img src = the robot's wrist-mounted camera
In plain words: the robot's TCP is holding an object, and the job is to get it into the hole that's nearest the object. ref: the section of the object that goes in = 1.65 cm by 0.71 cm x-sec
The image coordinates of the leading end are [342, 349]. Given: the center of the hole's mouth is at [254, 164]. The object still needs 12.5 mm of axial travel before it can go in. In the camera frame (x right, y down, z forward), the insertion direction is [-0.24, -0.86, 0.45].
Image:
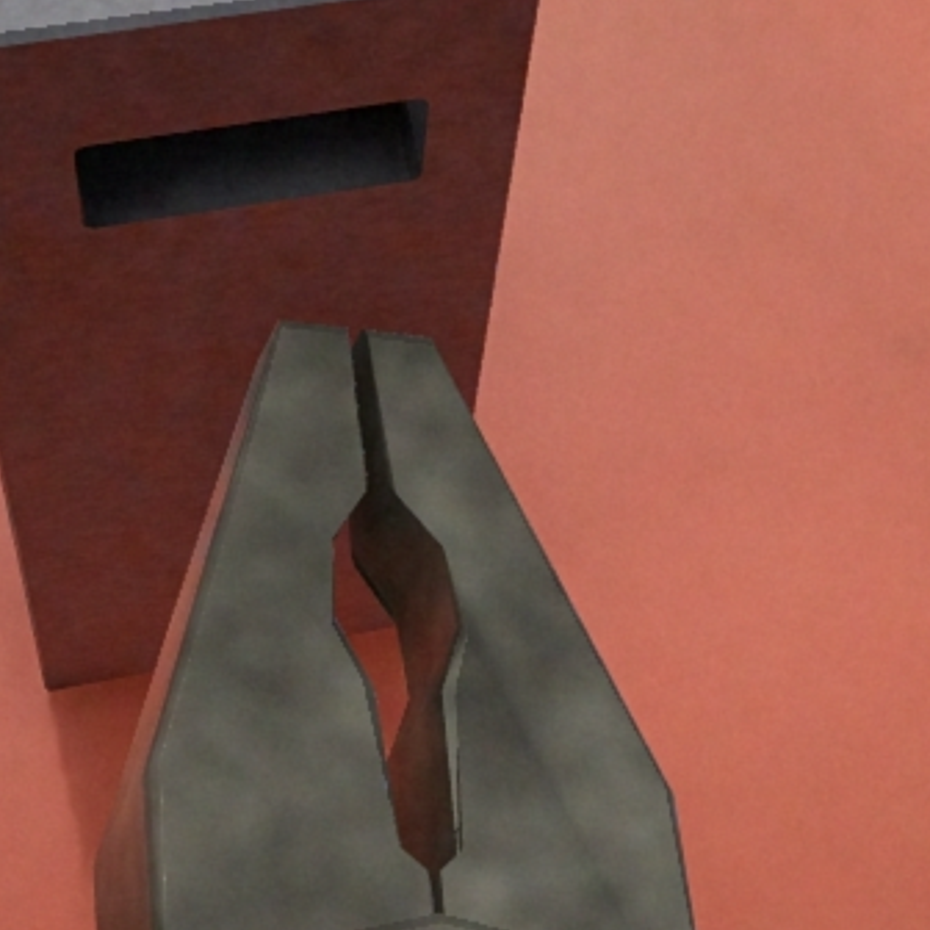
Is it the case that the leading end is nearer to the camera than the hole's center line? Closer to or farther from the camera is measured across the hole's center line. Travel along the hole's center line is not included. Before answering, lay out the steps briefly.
Leading end at [342, 349], hole at [254, 164]
Gap along the axis ≈ 12.5 mm
Pushed straight in, it lands at [301, 140]
Its miss has a component of 14.5 px nearer to the camera
Scale that way ≈ 8.85 px/mm
Offset = 14.5 / 8.85 = 1.6 mm
So: Yes

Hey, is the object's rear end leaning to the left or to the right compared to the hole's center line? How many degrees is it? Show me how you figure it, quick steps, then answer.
Leading end at [342, 349]
20 mm back along its center line: [374, 696]
If it were straight, that would be at [417, 721]
The difference has a component of 36.9 px to the left
At about 21.26 px/mm, that's 36.9 / 21.26 = 1.7 mm
Its rear end leans asin(1.7 / 20) = 5° that way, so its leading end points to the right
So: Left, 5 degrees

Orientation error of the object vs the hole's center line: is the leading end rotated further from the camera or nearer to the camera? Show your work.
If it were straight, the object would be seen about 66° from end-on
It's seen about 55° from end-on
Its rear end leans 66 - 55 = 11° nearer to the camera, so its leading end points further from the camera
So: Further

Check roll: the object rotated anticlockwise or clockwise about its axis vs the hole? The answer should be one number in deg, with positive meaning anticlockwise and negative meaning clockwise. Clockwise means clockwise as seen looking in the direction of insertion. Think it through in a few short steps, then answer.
Across its leading end, its midline runs from [258, 340] to [425, 359]
Matched to the hole, that would run from [254, 356] to [430, 343]
So it's rolled about 18° clockwise
So: -18
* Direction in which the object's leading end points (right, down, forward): [-0.16, -0.76, 0.63]
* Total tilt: 12 degrees
